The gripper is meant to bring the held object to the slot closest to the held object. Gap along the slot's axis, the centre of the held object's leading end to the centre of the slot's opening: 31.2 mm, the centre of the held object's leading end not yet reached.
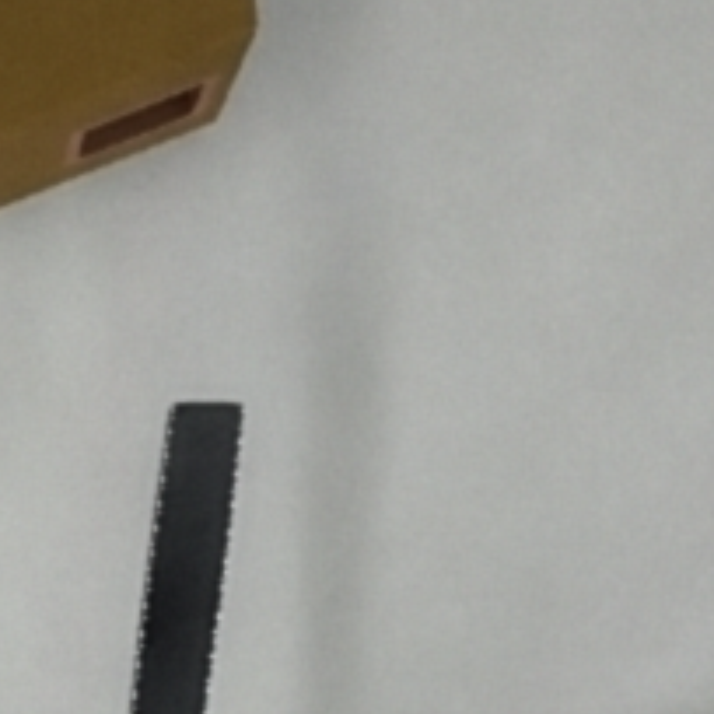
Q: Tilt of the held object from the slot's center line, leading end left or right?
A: Right
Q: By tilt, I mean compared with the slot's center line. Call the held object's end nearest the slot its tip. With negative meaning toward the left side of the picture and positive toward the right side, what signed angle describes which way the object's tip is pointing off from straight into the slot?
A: +18°
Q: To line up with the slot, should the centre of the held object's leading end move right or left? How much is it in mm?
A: Left, 3.4 mm
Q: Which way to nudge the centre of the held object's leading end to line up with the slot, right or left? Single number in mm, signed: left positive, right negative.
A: 3.4
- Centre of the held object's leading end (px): [206, 403]
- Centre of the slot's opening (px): [139, 122]
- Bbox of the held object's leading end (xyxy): [167, 401, 246, 406]
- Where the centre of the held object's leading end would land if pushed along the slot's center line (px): [166, 107]
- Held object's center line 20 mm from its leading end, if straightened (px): [228, 563]
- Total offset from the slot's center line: 3.4 mm
